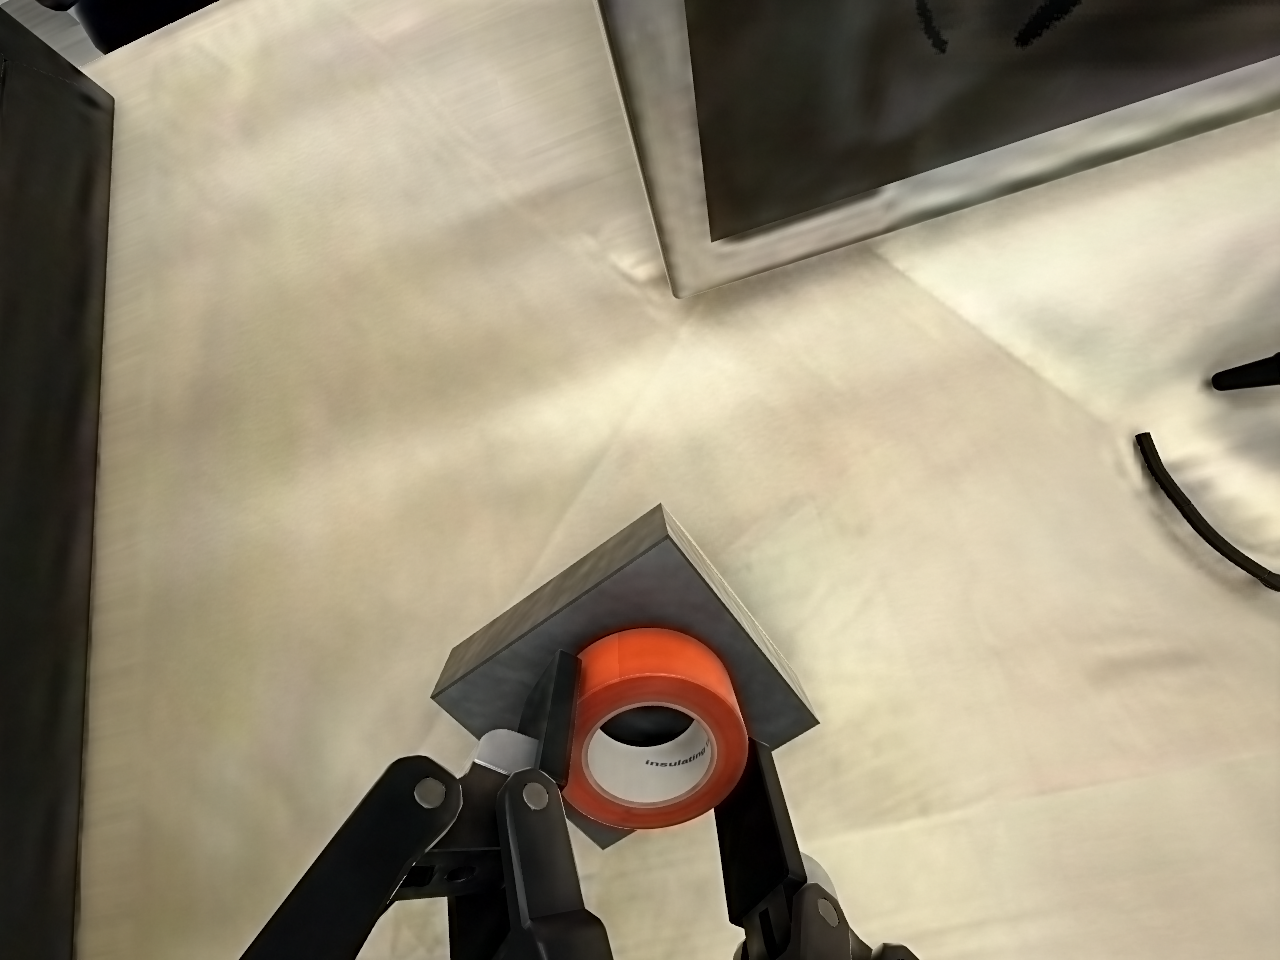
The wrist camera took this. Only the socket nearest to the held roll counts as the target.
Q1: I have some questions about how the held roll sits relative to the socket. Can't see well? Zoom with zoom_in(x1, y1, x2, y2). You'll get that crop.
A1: zoom_in(450, 560, 790, 900)
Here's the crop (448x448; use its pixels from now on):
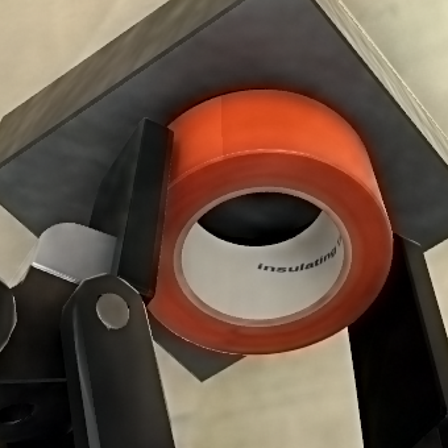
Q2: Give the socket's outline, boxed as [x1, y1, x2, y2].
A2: [136, 89, 368, 276]
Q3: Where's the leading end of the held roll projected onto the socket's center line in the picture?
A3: (254, 201)
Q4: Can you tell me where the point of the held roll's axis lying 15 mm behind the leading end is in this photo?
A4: (262, 242)
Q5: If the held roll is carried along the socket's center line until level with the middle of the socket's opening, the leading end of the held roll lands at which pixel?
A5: (255, 176)
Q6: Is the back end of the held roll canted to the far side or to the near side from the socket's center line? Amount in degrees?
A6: 0°
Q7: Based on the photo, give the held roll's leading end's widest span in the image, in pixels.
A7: 233 px
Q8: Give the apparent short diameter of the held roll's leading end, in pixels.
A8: 188 px
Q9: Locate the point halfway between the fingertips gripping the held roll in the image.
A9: (259, 198)
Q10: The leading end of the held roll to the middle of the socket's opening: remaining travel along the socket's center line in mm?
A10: 3.9 mm
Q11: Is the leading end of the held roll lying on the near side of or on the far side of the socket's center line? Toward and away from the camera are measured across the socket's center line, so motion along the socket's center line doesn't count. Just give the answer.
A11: near side
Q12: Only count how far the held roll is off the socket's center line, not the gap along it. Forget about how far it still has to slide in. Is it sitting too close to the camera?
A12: Yes
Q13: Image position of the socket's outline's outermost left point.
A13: (136, 199)
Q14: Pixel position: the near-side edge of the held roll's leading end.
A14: (249, 88)
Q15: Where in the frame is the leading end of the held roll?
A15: (256, 188)
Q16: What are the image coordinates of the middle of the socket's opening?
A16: (253, 188)
